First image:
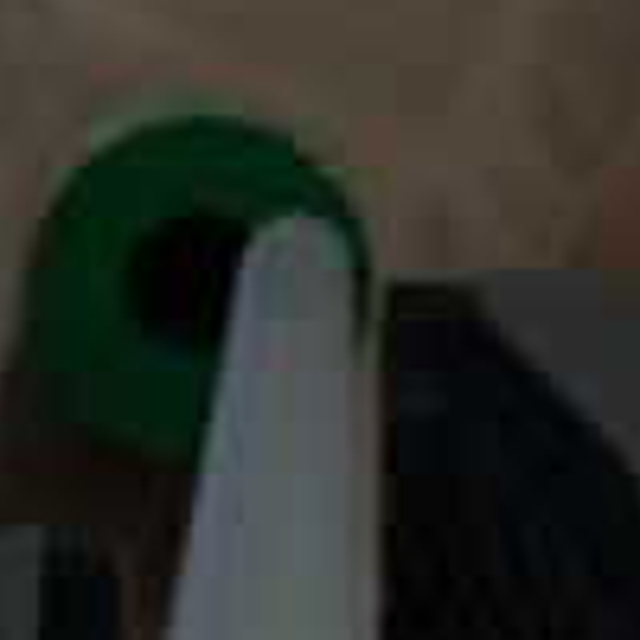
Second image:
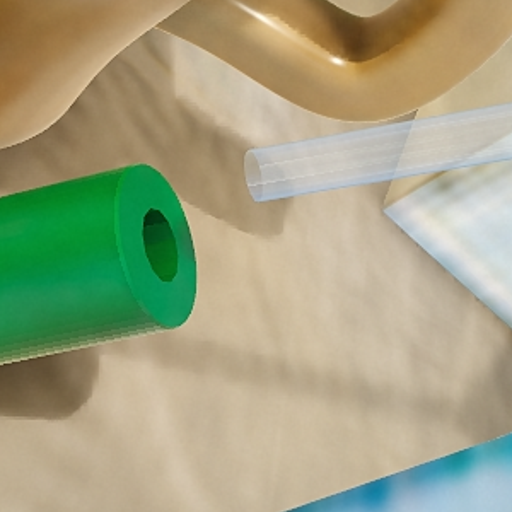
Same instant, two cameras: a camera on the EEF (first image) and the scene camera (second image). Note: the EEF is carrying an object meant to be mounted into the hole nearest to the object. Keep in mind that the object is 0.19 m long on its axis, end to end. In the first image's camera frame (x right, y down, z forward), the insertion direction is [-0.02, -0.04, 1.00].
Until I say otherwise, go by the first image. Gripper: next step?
Swing the object's back end 3 deg to the right, pivoting on its leading end. Shift the object 6.5 mm to the left and 3.4 mm toward the bottom of the picture. Then slide it straight in.
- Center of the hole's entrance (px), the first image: x=200, y=289
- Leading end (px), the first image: x=296, y=267
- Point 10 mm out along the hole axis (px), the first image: x=203, y=303
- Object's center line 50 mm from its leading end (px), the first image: x=290, y=360
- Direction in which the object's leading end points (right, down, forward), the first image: [0.03, -0.06, 1.00]
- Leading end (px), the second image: x=253, y=175
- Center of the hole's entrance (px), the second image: x=160, y=245
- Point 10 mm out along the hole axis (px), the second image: x=219, y=232
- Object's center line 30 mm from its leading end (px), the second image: x=451, y=141
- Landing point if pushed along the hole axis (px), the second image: x=145, y=201
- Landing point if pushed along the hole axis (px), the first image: x=285, y=245
